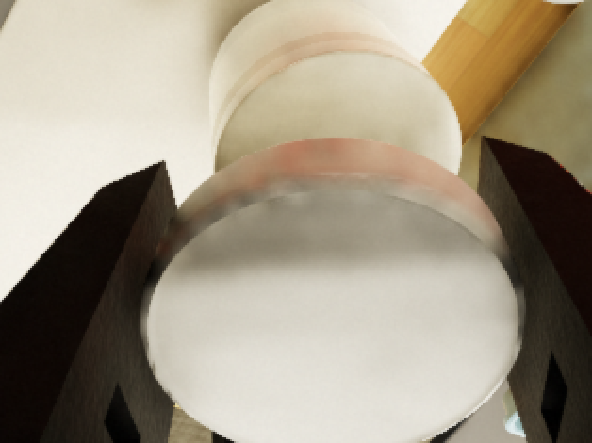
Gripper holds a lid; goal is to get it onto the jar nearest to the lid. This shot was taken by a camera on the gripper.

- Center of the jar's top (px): (343, 170)
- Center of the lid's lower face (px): (332, 287)
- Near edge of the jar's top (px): (306, 57)
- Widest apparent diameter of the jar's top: 256 px
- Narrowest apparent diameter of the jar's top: 212 px
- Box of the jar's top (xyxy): [214, 51, 460, 271]
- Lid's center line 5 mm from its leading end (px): (333, 317)
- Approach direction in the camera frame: [-0.20, -0.42, 0.89]
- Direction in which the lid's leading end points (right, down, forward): [-0.02, -0.44, 0.90]
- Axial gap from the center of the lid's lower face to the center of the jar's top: 18.1 mm
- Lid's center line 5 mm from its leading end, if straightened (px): (340, 316)
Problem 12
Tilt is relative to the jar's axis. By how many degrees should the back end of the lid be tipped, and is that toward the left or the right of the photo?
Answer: 10°, toward the right.
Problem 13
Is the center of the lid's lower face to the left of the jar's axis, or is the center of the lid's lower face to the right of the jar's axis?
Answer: Left
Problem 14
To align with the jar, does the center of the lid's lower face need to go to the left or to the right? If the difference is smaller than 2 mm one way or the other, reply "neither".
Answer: Right
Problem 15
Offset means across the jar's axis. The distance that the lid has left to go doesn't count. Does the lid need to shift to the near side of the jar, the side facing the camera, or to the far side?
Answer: near
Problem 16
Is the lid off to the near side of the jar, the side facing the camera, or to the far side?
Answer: far
